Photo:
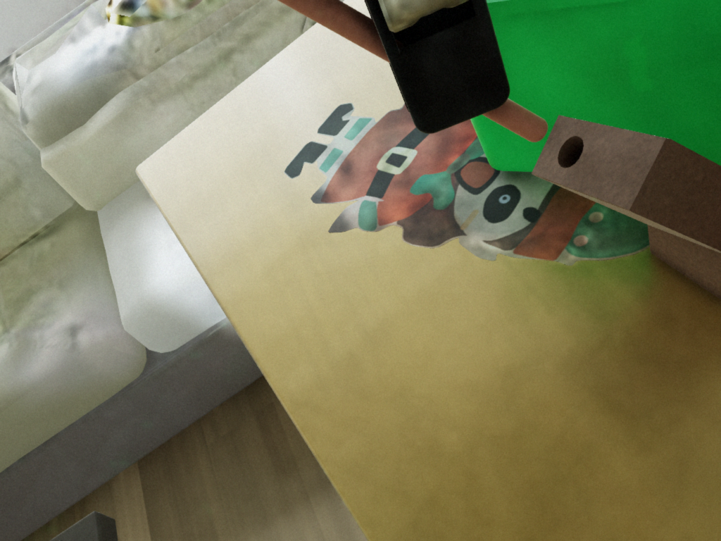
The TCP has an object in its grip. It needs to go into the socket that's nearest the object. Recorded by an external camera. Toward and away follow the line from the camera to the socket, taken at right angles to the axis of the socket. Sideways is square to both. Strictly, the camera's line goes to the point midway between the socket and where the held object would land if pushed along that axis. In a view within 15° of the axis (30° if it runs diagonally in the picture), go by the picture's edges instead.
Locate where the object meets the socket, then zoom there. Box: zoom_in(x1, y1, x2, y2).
zoom_in(490, 50, 610, 170)
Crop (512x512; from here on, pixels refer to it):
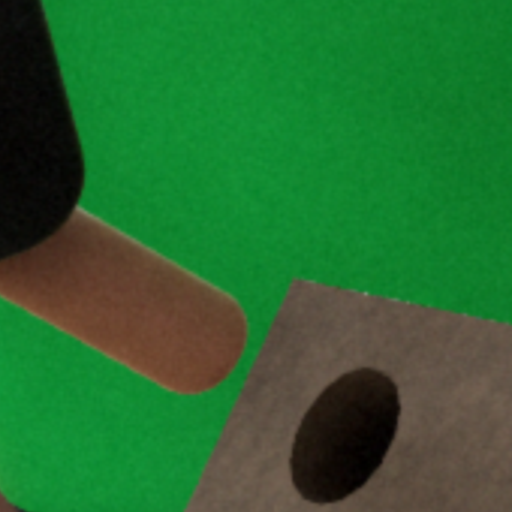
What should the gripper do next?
Tilt the object's rear end 4° toward the bottom of the picture and 7° nearer to the camera, pivoting on its leading end. Move the object 1.1 mm toward the bottom of the picture and 5.0 mm nearer to the camera. Then guide it straight in.
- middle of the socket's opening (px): [343, 435]
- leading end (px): [225, 357]
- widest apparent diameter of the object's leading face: 108 px
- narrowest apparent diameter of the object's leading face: 50 px
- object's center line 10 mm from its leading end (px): [85, 277]
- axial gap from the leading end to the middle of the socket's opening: 6.0 mm
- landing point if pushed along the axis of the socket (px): [303, 394]
